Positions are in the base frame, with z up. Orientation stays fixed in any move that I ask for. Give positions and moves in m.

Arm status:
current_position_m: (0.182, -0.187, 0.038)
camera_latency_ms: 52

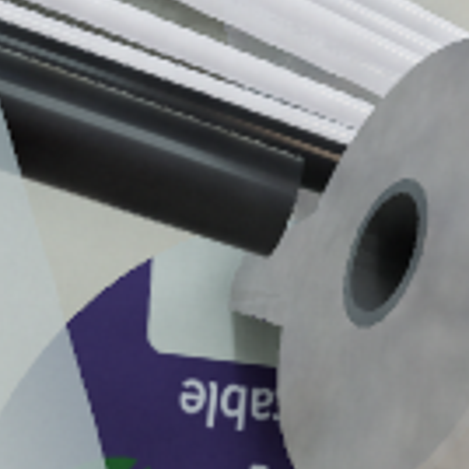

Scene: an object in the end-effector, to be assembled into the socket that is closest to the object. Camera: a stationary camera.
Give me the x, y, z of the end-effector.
(0.182, -0.187, 0.038)
